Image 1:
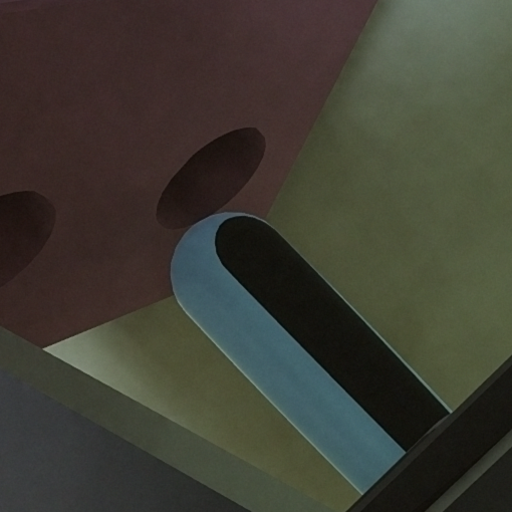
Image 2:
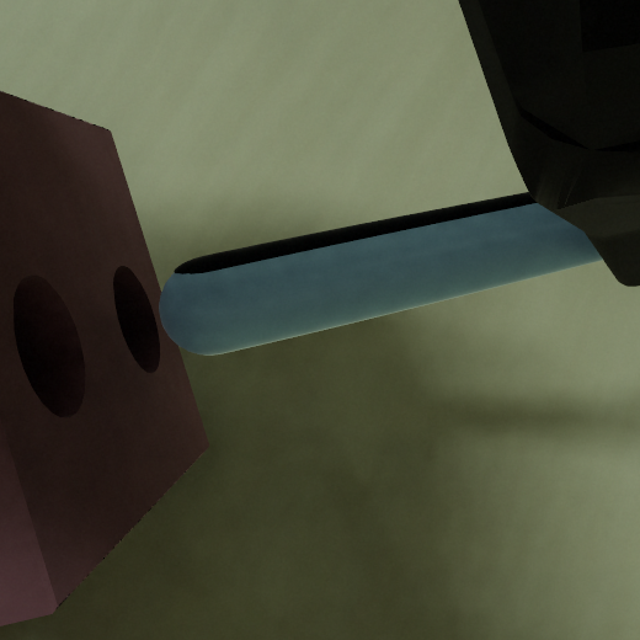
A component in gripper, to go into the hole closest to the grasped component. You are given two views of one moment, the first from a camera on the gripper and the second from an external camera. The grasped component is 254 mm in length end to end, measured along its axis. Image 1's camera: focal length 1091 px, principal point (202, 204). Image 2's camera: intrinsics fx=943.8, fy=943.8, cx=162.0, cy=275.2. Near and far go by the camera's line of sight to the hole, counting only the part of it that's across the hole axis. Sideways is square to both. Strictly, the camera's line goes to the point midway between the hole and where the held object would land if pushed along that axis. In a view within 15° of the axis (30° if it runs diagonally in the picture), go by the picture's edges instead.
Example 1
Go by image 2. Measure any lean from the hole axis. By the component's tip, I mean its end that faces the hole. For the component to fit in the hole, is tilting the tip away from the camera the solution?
Yes

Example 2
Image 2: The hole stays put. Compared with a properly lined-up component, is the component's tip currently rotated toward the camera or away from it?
The tip is rotated 5.8° toward the camera.

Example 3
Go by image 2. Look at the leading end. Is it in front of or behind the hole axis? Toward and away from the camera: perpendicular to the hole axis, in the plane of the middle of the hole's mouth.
In front

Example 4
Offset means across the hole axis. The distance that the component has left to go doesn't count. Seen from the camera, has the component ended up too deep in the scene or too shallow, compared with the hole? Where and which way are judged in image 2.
Too shallow

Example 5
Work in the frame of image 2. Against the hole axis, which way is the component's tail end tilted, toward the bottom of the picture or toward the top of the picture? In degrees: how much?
Down, 5.9 deg

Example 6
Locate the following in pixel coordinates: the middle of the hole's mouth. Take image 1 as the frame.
(212, 179)

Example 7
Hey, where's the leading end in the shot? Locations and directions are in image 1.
(192, 229)

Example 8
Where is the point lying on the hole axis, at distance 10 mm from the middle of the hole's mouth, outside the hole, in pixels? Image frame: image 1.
(265, 232)

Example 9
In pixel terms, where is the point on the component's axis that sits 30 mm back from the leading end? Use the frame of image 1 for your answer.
(372, 421)

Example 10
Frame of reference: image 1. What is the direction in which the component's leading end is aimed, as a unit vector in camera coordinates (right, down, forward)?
[-0.66, -0.69, 0.29]

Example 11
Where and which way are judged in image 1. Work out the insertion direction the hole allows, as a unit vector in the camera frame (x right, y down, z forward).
[-0.63, -0.65, 0.43]

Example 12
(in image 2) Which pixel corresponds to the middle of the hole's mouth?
(137, 319)

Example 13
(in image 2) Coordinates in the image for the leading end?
(160, 316)

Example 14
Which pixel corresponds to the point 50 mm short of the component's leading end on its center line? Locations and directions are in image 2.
(545, 239)

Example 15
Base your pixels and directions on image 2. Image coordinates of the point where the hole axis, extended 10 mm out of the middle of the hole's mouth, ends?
(202, 298)

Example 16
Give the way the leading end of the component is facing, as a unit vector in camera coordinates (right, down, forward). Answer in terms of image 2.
[-0.97, 0.20, 0.16]

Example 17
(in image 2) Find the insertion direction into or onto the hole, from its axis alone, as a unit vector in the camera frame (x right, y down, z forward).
[-0.92, 0.30, 0.25]

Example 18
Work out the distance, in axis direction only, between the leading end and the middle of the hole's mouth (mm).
5.7 mm

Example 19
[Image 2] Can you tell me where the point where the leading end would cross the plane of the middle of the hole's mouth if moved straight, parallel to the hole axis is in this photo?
(122, 328)

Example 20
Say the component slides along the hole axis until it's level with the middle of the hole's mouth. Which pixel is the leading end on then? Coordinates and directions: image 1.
(162, 198)
